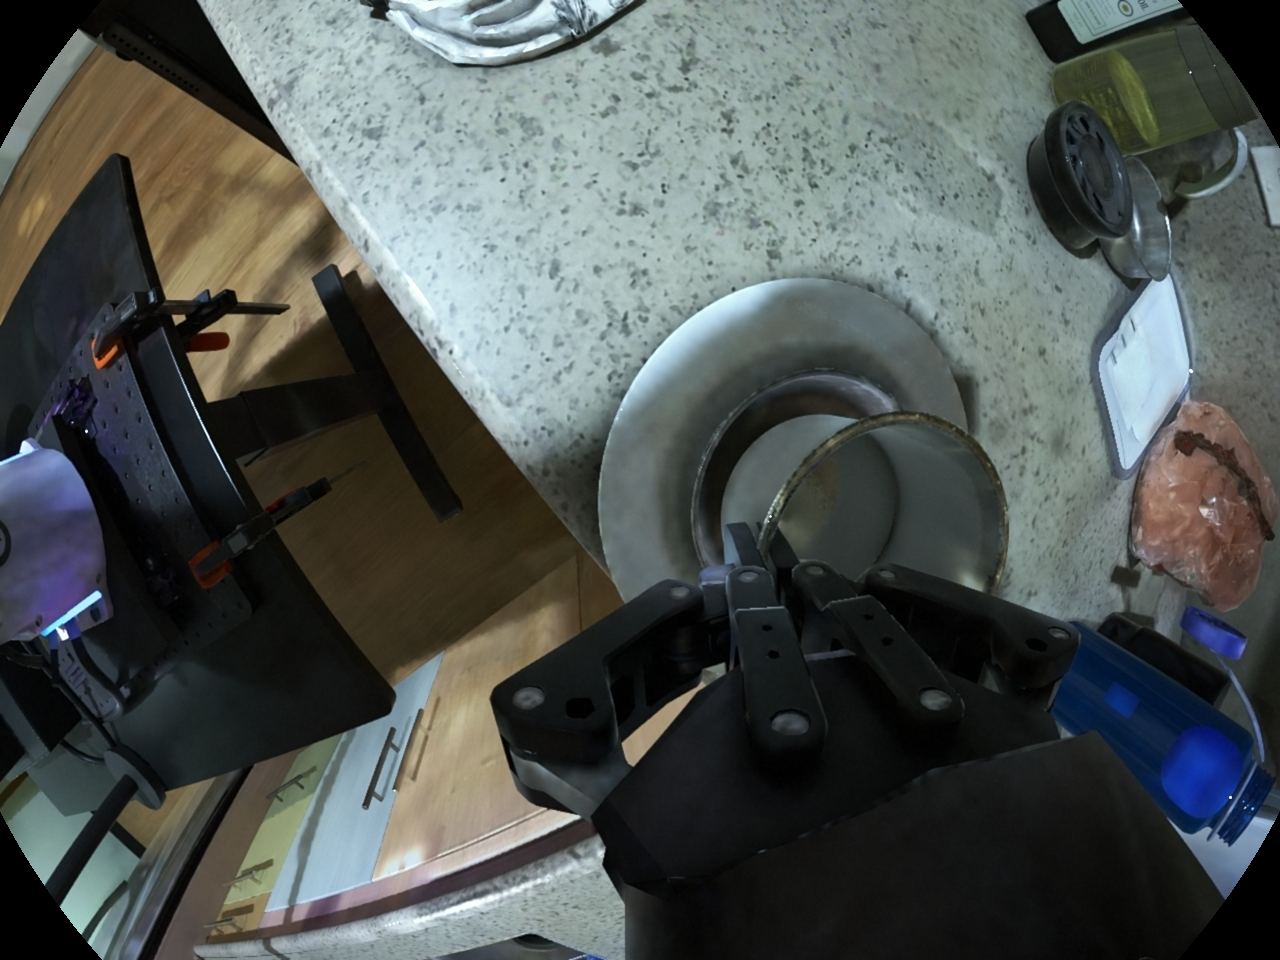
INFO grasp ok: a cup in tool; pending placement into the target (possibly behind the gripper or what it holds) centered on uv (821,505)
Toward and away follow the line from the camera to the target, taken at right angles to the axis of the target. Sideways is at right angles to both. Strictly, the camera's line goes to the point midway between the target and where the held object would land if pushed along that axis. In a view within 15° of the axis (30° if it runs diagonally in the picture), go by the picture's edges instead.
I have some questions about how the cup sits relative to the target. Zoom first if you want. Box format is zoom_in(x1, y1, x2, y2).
zoom_in(490, 210, 1020, 740)
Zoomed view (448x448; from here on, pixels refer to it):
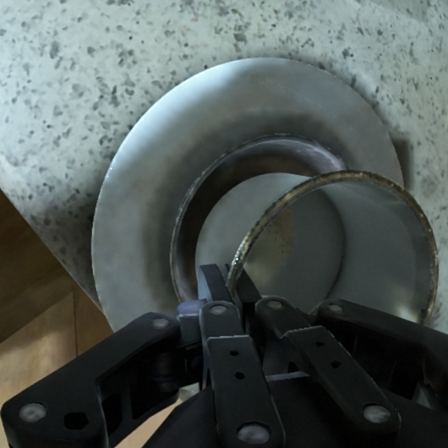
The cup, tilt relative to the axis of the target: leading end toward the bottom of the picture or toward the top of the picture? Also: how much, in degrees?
down, 1°
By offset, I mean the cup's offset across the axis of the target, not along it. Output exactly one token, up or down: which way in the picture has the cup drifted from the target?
down
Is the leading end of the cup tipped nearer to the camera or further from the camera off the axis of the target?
further
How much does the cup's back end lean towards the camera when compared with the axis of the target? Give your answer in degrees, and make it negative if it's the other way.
8
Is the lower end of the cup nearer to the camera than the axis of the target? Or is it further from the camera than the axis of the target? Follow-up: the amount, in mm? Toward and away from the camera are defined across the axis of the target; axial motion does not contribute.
nearer, 7 mm
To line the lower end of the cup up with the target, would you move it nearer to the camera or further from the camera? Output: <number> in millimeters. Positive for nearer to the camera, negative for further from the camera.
-7
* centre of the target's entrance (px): (280, 249)
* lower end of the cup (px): (274, 256)
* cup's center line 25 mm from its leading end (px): (292, 267)
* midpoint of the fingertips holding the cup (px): (217, 288)
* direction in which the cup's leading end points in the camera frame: [-0.03, -0.16, 0.99]
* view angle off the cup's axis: 25°
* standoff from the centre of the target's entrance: 10 mm
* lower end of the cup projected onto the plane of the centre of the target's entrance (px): (267, 251)
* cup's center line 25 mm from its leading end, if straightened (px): (296, 271)
